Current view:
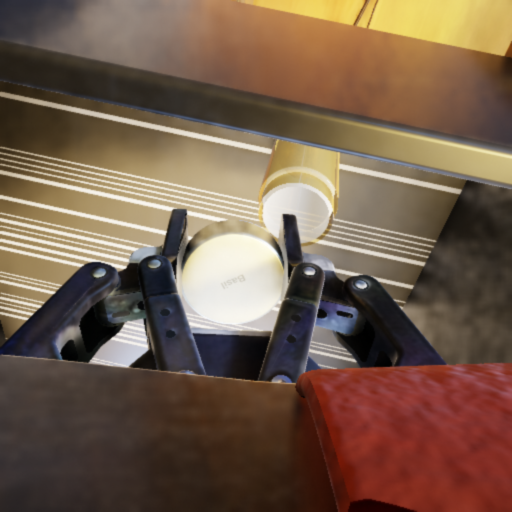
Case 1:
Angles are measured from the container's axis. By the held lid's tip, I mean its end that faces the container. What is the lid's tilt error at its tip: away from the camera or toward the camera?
The tip is off by 12° away from the camera.
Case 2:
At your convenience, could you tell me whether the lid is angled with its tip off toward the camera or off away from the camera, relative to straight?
Away
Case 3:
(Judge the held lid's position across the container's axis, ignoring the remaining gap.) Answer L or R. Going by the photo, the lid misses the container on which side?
L
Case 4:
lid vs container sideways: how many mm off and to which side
23.4 mm, left
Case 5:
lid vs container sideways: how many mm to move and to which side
23.4 mm, right
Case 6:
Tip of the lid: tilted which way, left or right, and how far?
10° to the left
